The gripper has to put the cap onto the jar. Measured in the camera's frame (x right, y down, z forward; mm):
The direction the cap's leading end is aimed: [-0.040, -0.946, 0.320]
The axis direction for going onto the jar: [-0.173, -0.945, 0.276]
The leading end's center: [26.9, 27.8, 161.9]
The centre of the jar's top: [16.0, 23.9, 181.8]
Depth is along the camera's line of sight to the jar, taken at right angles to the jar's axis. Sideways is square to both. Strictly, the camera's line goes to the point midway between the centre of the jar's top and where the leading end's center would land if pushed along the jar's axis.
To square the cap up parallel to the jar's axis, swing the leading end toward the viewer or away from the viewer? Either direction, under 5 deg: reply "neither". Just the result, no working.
neither
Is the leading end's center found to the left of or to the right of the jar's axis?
right
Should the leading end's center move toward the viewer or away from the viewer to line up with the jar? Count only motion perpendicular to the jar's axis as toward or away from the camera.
away
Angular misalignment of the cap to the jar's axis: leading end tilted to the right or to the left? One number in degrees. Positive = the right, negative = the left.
7
